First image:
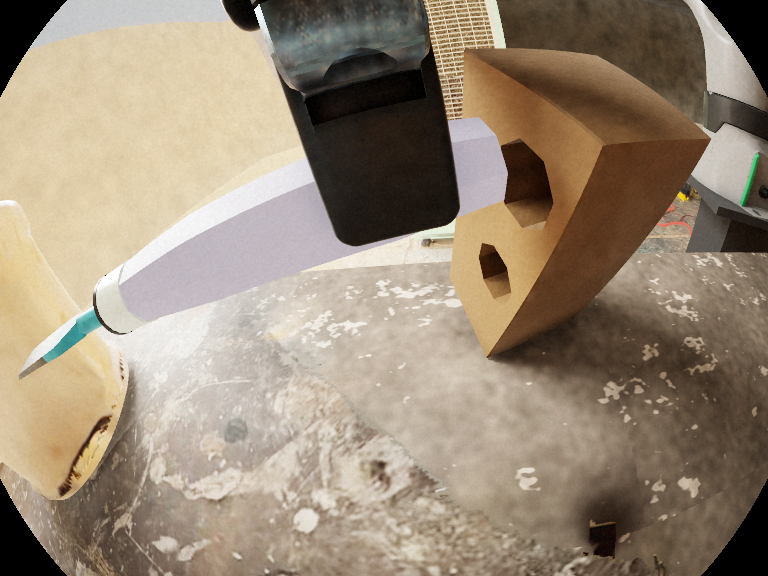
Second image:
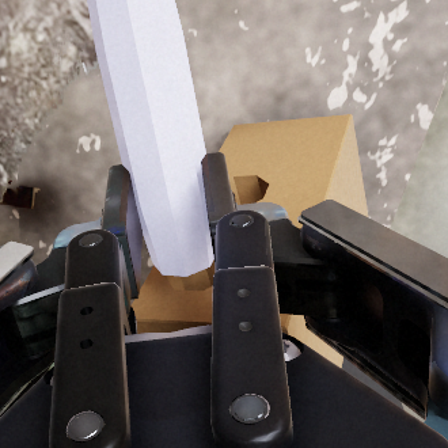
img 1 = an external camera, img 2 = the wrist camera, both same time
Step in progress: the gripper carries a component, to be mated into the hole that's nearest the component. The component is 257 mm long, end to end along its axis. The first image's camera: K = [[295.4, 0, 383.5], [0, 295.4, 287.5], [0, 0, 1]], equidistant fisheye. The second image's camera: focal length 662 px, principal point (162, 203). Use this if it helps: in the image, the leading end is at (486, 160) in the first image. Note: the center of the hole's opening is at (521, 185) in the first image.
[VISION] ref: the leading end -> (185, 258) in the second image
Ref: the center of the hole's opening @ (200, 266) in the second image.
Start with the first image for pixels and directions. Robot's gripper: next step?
Tilt the component's back end 6 degrees closer to the camera, pivoting on its leading end. Shift the component 7.7 mm down in the image and 5.7 mm farther from the camera. Then slide it straight in.
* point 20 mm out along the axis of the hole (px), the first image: (452, 203)
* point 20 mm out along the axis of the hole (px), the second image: (183, 216)
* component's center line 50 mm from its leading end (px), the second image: (152, 104)
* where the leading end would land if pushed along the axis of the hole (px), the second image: (194, 286)
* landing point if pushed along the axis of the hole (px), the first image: (526, 152)
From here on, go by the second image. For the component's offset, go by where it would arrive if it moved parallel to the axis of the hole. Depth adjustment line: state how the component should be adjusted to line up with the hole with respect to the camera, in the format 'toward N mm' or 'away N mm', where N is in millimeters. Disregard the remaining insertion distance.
away 8.9 mm
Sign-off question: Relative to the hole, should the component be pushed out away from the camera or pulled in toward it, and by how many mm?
Out away from the camera, 8.9 mm
